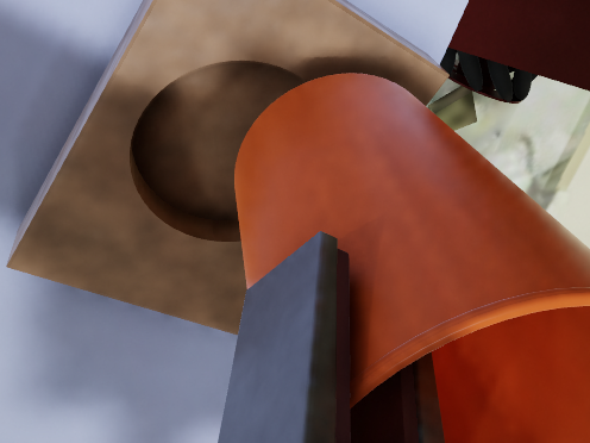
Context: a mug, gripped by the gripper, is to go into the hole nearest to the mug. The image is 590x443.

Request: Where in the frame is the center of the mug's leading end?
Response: (338, 169)
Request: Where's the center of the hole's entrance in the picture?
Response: (238, 158)
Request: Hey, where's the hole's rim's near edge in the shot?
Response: (201, 67)
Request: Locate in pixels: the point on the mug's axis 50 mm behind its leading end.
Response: (391, 269)
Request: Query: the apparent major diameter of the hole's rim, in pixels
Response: 211 px
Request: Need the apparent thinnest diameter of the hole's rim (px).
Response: 179 px
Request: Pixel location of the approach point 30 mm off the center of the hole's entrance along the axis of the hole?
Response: (250, 209)
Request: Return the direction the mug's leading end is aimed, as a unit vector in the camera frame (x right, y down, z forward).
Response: [-0.26, -0.49, 0.83]
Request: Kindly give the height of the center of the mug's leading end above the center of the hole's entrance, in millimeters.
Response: 17.0 mm
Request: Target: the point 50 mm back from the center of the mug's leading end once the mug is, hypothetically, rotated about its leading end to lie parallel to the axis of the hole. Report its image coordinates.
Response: (387, 270)
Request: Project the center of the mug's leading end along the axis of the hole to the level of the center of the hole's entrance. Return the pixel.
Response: (326, 144)
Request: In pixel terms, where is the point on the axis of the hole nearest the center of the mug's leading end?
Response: (245, 185)
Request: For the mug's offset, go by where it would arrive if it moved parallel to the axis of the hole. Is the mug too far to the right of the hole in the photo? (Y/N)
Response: Y
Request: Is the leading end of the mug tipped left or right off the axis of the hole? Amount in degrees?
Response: left, 1 deg
